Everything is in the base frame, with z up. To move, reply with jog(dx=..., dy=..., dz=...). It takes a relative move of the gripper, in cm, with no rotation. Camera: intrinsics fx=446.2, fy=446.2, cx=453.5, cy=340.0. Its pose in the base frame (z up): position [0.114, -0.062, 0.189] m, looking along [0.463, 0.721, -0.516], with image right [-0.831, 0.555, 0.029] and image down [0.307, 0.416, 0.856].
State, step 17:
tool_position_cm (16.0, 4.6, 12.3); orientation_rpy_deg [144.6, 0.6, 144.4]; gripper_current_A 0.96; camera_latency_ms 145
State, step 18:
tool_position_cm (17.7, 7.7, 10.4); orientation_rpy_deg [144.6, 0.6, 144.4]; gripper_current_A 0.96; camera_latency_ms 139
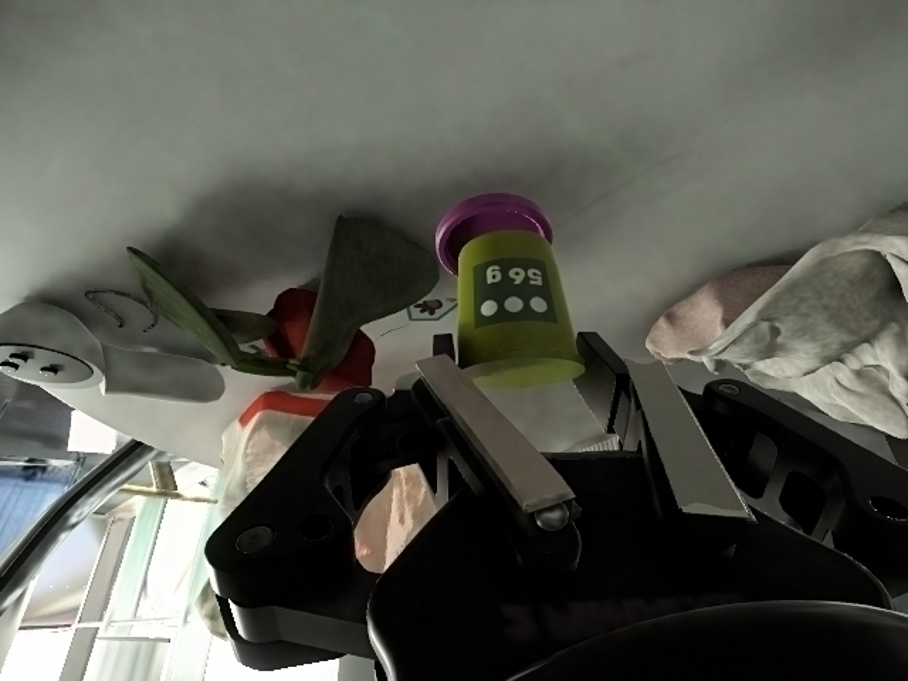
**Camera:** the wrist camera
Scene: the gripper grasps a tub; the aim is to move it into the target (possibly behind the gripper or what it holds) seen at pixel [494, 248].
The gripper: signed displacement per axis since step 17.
(1.7, 3.1, -1.9)
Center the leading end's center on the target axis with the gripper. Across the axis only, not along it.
jog(dx=0.8, dy=0.7, dz=0.0)
